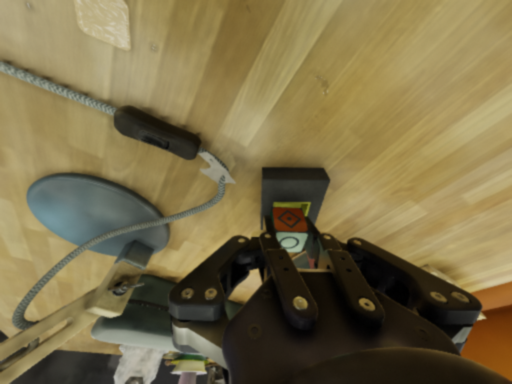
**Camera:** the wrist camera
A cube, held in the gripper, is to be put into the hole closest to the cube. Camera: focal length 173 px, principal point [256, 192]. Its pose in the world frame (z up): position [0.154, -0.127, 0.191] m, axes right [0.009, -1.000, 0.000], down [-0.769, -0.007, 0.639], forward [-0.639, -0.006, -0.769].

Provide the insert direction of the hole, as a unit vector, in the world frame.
[0.00, 0.00, -1.00]
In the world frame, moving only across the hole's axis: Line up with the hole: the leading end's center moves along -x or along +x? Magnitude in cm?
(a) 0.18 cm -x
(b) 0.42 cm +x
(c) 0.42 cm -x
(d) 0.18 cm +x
c
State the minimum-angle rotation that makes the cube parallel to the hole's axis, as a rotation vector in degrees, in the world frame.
[-1, -1, 0]
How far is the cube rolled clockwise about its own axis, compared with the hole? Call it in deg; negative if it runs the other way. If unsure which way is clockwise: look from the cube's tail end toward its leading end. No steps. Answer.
4
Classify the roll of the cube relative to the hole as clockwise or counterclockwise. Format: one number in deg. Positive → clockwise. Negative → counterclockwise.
4
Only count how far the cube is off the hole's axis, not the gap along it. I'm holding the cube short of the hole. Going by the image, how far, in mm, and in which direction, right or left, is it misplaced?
6.4 mm, left
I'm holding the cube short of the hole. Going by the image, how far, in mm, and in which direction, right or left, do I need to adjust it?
6.4 mm, right
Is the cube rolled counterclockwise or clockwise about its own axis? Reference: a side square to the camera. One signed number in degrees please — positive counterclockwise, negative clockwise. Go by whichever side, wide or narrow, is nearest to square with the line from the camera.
-18
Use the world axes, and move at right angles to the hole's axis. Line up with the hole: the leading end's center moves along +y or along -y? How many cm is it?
-y, 0.76 cm
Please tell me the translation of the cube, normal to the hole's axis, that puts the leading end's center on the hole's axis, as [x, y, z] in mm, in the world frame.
[-4.2, -7.6, 0.0]
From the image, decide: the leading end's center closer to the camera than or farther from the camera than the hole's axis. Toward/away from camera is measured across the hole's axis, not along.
Closer
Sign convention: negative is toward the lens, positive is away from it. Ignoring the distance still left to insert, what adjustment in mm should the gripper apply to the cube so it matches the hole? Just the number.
5.9
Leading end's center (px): [283, 217]
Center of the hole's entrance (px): [289, 214]
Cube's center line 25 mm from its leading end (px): [288, 238]
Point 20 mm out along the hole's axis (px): [293, 230]
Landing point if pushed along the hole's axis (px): [282, 211]
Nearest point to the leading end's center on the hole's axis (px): [291, 220]
